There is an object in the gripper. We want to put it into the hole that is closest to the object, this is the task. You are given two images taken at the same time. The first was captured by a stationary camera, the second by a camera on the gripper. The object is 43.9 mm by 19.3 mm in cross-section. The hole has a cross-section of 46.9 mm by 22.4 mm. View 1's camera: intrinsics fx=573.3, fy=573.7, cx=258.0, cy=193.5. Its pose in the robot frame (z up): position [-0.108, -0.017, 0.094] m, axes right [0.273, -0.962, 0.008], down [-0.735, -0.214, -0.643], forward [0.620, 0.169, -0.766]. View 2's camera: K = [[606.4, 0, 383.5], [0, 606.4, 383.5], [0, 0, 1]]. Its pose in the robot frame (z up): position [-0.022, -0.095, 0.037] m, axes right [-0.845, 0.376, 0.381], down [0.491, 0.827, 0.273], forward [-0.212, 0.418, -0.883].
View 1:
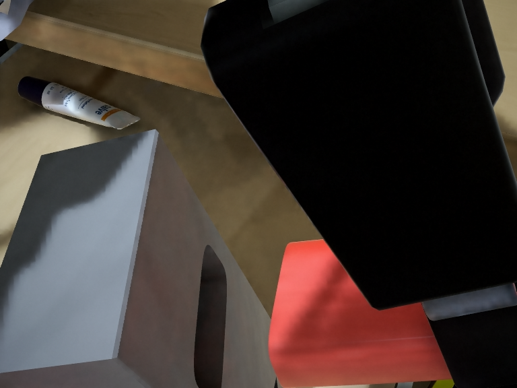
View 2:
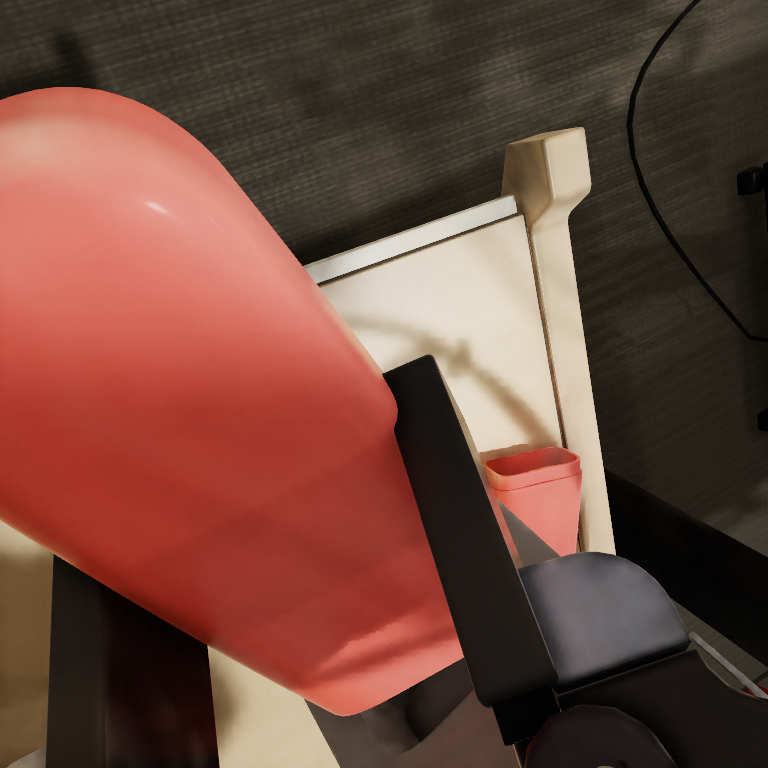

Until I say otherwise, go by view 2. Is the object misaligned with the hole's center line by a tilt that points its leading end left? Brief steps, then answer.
Leading end at [417, 626]
50 mm back along its center line: [292, 510]
If it were straight, that would be at [270, 526]
The difference has a component of 20.2 px right
At about 6.29 px/mm, that's 20.2 / 6.29 = 3.2 mm
Its rear end leans asin(3.2 / 50) = 4° that way, so its leading end points left
=> Yes
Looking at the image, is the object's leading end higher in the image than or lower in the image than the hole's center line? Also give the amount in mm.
1.9 mm lower
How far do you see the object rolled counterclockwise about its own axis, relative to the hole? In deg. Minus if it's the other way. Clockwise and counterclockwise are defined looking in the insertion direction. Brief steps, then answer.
Across its leading end, its midline runs from [320, 681] to [514, 570]
Matched to the hole, that would run from [331, 707] to [498, 549]
So it's rolled about 14° clockwise
=> -14
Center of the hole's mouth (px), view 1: [212, 319]
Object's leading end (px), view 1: [285, 309]
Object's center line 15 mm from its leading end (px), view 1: [337, 305]
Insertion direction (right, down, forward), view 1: [-0.96, 0.18, 0.23]
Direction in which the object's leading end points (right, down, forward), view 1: [-0.95, 0.13, 0.29]
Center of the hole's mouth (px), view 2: [442, 649]
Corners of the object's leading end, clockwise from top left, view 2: [308, 636], [491, 531], [540, 615], [334, 731]
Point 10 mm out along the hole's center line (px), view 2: [424, 637]
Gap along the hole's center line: 24.0 mm
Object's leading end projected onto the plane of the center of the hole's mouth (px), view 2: [460, 655]
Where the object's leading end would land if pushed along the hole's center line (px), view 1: [206, 320]
